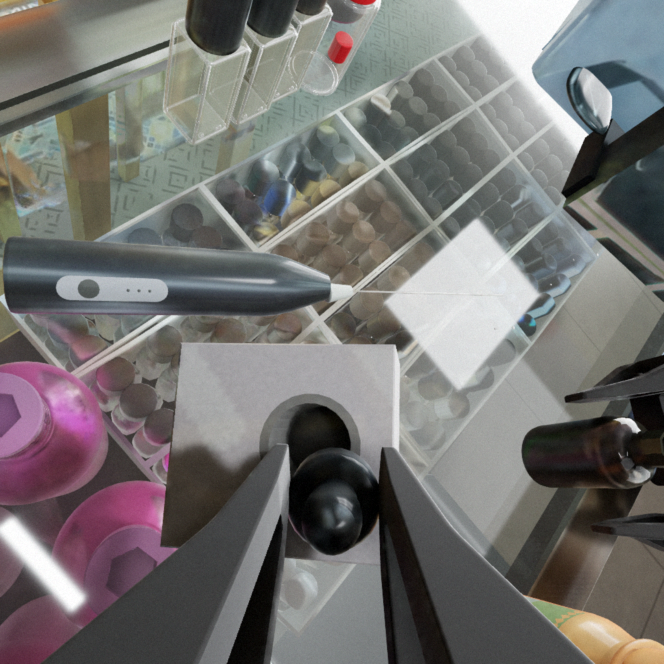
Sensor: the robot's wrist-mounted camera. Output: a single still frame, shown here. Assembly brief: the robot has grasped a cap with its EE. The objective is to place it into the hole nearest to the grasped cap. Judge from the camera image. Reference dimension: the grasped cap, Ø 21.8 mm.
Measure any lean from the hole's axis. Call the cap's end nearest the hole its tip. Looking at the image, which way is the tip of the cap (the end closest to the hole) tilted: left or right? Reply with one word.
left

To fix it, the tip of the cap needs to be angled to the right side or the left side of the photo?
It needs to be angled to the right side.

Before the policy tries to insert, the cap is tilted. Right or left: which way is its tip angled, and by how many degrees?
Left, 8 degrees

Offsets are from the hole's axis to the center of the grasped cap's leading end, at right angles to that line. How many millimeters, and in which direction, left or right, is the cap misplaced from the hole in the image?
7.7 mm, right

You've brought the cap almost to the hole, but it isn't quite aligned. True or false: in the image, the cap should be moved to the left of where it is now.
True

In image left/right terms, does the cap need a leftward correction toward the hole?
Yes

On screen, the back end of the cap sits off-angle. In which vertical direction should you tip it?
Up

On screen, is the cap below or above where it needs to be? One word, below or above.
below

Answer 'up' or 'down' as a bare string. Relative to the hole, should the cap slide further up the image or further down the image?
up
